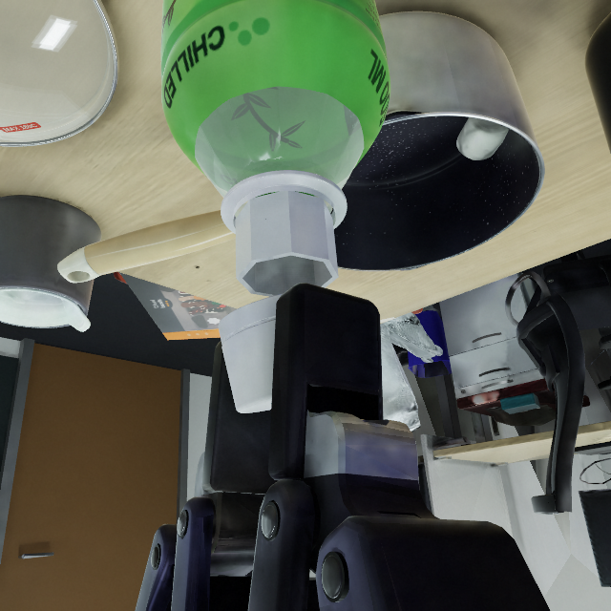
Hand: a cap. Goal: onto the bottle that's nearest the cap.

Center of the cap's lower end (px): [280, 311]
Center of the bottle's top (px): [287, 277]
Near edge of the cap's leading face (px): [280, 292]
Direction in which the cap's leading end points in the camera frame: [-0.25, -0.94, 0.25]
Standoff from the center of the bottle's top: 9 mm
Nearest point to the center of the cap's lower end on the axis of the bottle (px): [289, 311]
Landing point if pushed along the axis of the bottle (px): [278, 278]

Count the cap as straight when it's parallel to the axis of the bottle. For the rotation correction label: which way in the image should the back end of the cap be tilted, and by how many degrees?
Left, 10.7°

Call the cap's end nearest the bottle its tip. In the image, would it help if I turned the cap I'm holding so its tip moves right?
Yes

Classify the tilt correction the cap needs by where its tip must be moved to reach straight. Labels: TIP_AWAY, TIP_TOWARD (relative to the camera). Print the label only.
TIP_AWAY

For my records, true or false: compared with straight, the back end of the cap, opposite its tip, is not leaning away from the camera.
False
